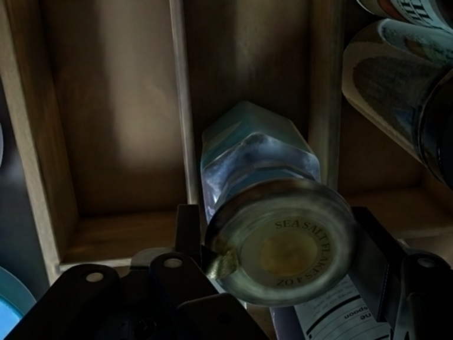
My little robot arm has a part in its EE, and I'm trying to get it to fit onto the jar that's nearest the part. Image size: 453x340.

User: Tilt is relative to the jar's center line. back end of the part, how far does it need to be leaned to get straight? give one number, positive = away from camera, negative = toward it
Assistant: -8°
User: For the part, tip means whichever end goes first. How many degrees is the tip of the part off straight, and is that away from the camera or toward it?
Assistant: 8°, toward the camera
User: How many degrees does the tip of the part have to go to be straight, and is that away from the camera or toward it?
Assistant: 8°, away from the camera
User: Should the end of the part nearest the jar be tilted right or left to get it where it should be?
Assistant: left
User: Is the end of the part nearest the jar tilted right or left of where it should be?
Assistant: right
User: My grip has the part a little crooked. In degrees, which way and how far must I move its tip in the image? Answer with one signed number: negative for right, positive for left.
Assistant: 4°
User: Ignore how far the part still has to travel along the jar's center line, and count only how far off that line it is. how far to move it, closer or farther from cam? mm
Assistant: farther, 5.3 mm
